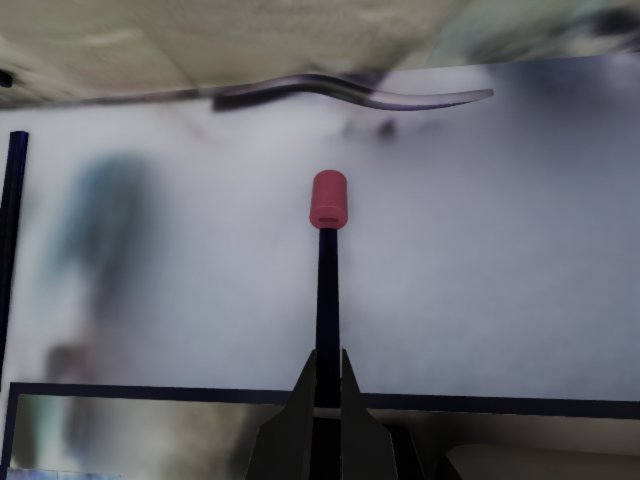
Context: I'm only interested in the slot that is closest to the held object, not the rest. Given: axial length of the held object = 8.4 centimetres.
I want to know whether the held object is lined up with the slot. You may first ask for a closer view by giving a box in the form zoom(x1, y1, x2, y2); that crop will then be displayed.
zoom(270, 190, 380, 300)
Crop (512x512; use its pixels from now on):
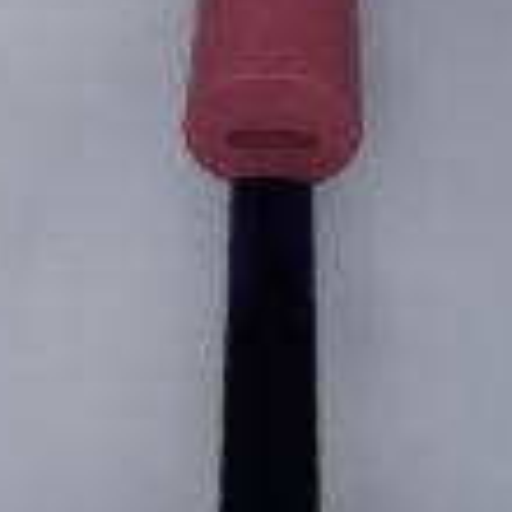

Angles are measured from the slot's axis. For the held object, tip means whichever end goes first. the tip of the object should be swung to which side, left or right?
right

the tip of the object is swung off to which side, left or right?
left

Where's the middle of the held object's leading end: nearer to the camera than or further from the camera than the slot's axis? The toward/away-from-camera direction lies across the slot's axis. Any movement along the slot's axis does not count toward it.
Further

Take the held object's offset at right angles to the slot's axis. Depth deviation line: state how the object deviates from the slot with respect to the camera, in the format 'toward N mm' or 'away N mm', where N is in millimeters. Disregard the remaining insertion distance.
away 2.8 mm
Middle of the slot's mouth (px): [272, 139]
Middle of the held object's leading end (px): [272, 181]
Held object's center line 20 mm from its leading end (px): [272, 318]
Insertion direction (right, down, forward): [0.05, -0.82, 0.57]
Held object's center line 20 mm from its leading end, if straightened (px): [266, 319]
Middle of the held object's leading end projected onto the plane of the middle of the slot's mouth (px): [273, 153]
